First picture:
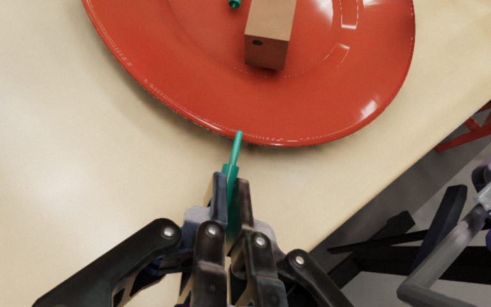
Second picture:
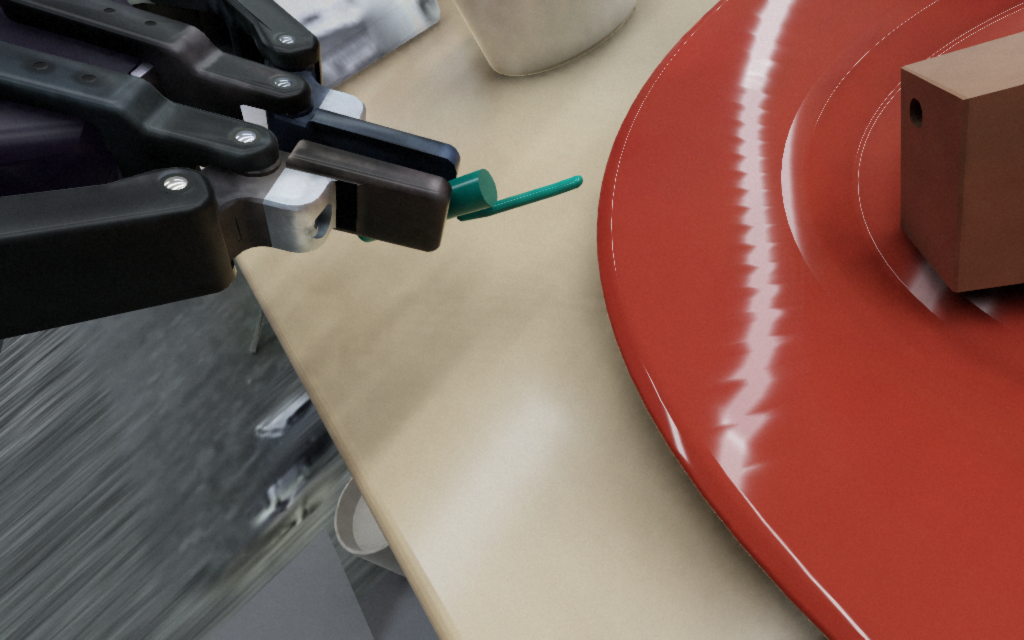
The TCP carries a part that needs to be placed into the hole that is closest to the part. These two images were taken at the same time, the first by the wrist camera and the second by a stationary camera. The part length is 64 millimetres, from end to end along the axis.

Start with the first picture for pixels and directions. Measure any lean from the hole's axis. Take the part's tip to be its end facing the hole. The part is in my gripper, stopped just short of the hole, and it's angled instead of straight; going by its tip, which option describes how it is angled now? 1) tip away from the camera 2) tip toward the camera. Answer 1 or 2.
2
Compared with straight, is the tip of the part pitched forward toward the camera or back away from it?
The tip is pitched forward toward the camera.
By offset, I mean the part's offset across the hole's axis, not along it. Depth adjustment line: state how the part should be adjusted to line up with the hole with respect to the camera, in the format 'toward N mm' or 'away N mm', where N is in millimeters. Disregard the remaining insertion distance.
away 4.8 mm
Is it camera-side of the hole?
Yes.
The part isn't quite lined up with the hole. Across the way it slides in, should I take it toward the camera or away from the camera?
away
